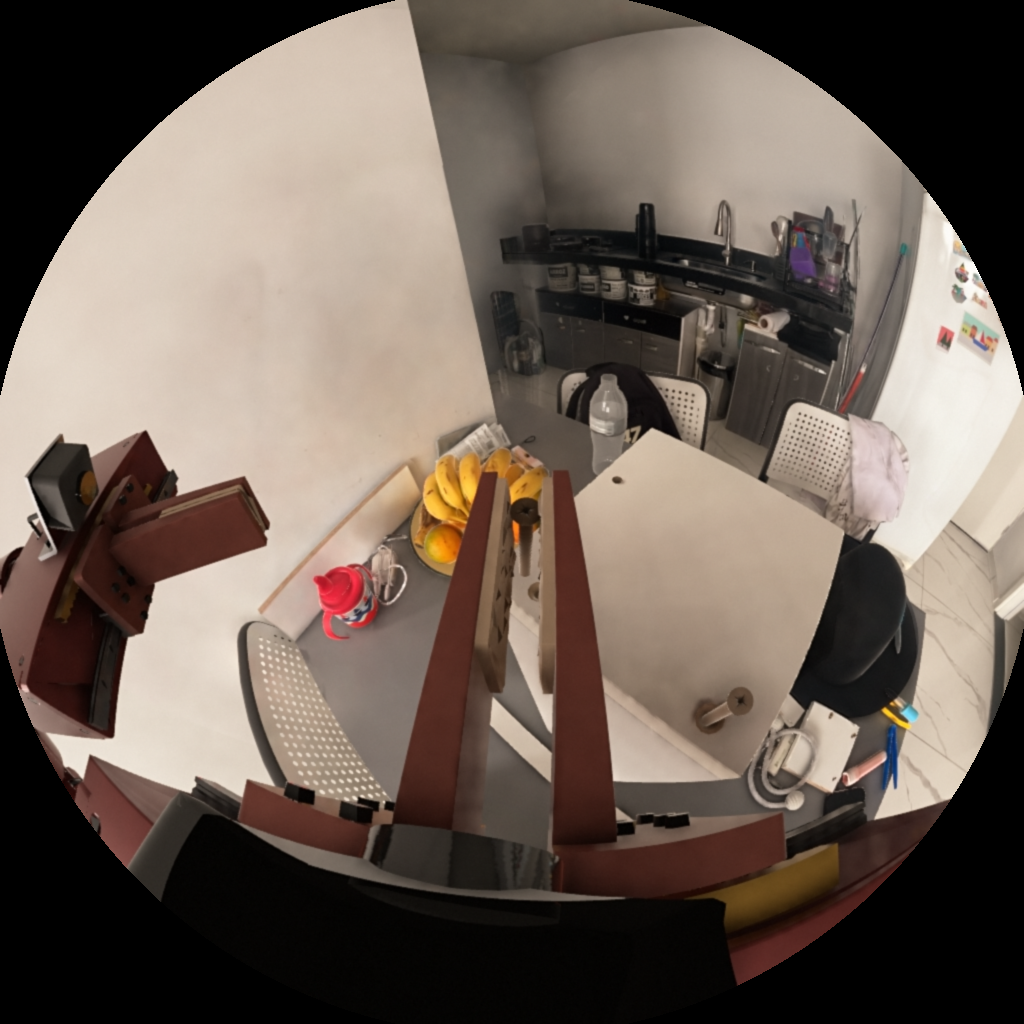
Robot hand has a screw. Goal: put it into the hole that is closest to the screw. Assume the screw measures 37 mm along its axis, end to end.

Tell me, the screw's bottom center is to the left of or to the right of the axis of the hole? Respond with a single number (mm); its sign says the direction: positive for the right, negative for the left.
-3.6

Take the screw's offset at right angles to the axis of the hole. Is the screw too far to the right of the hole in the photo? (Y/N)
N

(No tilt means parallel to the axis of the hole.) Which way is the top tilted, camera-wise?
Toward the camera.

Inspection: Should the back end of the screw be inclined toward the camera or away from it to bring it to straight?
The back end should be inclined 9° away from the camera.

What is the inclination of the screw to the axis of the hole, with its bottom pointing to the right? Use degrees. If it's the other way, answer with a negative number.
-6

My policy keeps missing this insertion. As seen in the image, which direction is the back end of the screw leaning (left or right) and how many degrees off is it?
Right, 6 degrees

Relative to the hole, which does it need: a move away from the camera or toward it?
away

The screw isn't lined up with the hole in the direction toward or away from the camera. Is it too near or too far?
Too near
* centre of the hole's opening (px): (539, 591)
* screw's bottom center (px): (524, 577)
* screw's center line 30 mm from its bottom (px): (525, 526)
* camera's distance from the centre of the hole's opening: 12.3 cm
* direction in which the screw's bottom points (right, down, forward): [0.02, 0.56, 0.83]
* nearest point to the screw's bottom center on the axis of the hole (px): (535, 570)
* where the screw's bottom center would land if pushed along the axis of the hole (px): (529, 598)
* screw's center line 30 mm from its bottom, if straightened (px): (510, 511)
